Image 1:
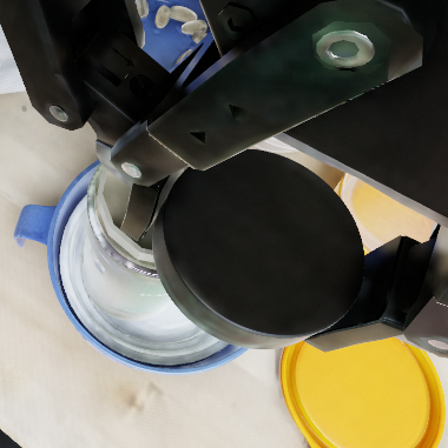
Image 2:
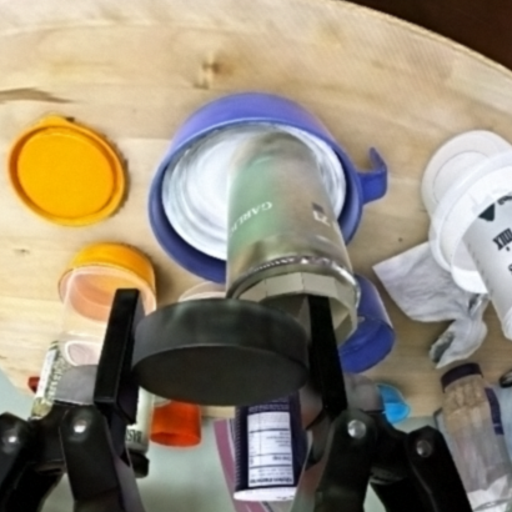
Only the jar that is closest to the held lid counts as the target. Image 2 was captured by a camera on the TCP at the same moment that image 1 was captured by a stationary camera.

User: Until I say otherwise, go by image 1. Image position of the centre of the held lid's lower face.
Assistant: [245, 251]
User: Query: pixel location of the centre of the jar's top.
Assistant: [169, 190]
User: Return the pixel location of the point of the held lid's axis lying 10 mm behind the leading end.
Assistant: [260, 237]
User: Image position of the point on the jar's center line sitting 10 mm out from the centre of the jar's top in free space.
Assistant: [176, 176]
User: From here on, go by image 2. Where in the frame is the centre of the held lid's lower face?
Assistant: [220, 343]
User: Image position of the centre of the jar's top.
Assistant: [295, 330]
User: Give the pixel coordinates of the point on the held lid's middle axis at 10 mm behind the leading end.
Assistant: [220, 375]
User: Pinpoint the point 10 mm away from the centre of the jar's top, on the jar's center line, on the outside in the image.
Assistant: [298, 356]
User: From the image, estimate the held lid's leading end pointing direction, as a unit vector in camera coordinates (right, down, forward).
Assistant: [0.02, -0.84, 0.54]
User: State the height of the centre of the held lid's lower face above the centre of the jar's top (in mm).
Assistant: 12 mm
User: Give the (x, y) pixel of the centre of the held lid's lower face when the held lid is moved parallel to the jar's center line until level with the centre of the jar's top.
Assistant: [221, 309]
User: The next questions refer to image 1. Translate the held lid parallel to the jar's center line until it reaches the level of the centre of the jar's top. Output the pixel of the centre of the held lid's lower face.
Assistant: [231, 264]
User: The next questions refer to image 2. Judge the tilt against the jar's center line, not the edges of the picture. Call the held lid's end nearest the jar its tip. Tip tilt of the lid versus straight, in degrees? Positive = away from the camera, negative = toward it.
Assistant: -5.6°
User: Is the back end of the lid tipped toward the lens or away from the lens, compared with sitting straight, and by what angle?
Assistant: Away from the lens, 5.6°
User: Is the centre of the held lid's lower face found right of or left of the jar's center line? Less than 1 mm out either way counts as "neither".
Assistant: left
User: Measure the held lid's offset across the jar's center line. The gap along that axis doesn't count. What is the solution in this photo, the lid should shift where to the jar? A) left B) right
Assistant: B
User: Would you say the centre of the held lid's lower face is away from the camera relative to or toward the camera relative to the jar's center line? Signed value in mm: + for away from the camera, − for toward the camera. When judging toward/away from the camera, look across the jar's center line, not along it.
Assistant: -15
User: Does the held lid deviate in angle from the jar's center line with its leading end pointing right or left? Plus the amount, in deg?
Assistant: right, 0.7 degrees
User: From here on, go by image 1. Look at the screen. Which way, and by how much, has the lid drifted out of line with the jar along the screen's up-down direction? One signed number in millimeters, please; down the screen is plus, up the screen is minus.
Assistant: +23 mm
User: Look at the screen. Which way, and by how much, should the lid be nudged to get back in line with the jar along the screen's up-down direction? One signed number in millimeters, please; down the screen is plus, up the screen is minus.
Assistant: -23 mm
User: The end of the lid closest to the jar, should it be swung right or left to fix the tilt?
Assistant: It should be swung right.
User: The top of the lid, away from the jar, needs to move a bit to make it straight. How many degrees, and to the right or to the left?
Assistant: 2.8° to the left
